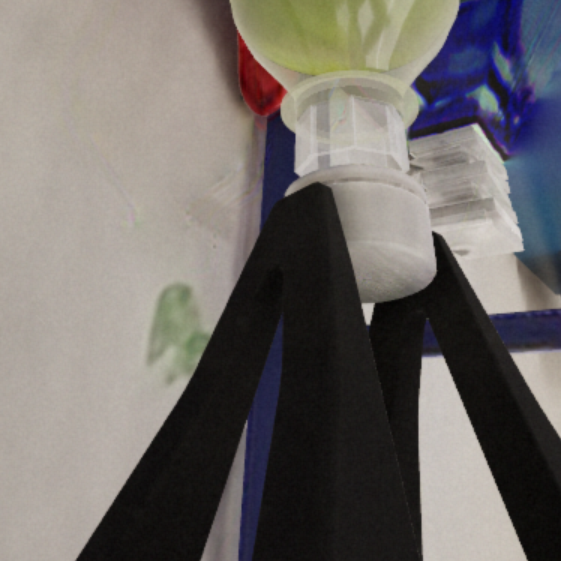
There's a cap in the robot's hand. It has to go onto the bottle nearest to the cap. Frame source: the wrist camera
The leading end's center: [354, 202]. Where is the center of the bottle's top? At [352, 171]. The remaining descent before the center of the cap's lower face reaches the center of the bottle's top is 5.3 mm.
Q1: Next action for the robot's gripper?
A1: Tilt the cap's tail end 9° away from the camera, pivoting on its leading end. Move the cap 5 mm towards the camera. Then guide it straight on.
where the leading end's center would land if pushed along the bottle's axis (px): [353, 179]
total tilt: 9°
